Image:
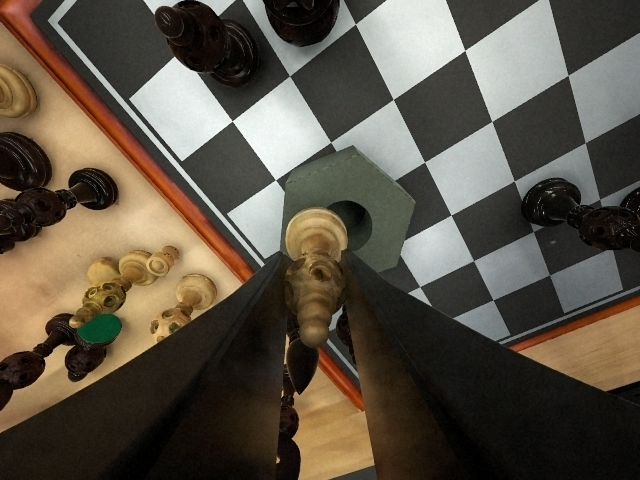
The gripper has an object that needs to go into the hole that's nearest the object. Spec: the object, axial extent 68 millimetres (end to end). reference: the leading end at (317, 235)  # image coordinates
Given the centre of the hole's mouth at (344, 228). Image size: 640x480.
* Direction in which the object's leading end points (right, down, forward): [0.01, -0.43, 0.90]
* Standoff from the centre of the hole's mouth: 15.9 mm
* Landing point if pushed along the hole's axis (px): (318, 222)
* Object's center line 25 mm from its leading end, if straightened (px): (315, 261)

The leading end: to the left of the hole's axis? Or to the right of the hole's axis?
Left

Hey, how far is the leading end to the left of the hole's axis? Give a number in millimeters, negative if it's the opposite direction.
13.7

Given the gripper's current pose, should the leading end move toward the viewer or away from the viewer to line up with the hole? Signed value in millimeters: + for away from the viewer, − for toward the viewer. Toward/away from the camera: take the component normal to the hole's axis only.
3.9

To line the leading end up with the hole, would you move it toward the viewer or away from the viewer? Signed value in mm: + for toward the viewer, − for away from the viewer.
-3.9
